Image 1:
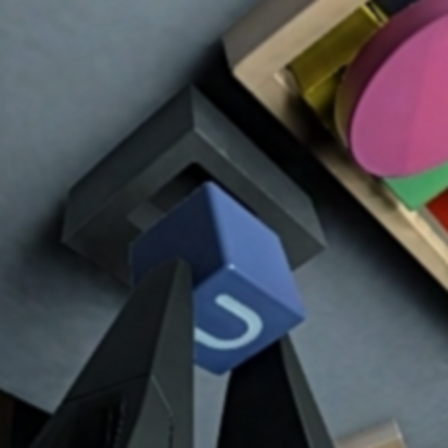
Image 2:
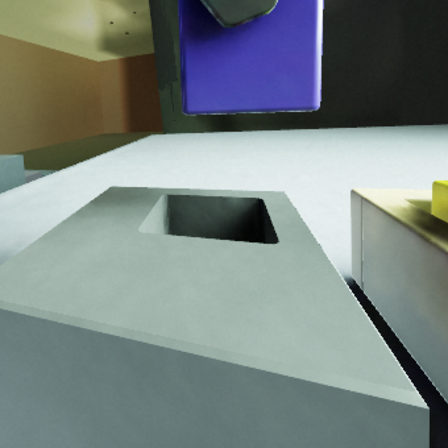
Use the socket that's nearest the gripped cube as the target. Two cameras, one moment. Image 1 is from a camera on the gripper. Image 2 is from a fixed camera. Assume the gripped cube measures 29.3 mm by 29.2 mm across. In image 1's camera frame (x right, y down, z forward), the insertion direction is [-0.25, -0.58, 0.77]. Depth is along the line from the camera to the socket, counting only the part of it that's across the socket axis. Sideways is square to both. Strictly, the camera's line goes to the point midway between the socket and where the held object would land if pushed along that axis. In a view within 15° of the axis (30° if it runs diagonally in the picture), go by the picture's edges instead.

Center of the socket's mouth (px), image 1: [192, 216]
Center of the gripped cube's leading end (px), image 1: [204, 240]
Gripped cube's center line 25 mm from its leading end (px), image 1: [220, 313]
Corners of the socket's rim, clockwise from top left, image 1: [124, 217], [194, 159], [259, 215], [191, 265]
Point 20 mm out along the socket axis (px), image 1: [197, 261]
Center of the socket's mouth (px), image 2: [206, 213]
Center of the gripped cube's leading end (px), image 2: [242, 108]
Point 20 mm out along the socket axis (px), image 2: [203, 138]
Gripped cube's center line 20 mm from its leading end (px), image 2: [242, 33]
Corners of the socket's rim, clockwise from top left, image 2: [162, 194], [262, 198], [280, 245], [135, 232]
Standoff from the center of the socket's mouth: 27 mm
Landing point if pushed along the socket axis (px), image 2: [246, 203]
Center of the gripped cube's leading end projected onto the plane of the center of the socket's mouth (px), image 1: [196, 181]

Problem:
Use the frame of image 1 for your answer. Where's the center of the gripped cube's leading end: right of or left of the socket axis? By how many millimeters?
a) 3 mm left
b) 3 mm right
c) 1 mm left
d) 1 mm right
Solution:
b

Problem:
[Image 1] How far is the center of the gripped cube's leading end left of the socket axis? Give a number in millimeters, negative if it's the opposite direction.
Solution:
-3

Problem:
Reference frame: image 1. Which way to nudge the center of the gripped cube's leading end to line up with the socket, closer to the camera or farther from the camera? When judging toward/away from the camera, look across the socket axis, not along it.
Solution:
Farther

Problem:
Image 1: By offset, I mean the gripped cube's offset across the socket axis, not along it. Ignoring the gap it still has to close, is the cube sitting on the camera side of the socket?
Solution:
Yes

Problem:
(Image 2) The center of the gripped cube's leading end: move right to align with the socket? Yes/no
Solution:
No

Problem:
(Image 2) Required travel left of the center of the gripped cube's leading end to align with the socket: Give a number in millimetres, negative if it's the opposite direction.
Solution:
+10

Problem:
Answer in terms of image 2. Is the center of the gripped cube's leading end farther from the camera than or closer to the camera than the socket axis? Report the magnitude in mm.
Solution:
Farther, 9 mm

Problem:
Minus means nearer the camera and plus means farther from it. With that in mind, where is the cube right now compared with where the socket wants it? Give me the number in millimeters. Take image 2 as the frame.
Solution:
+9 mm
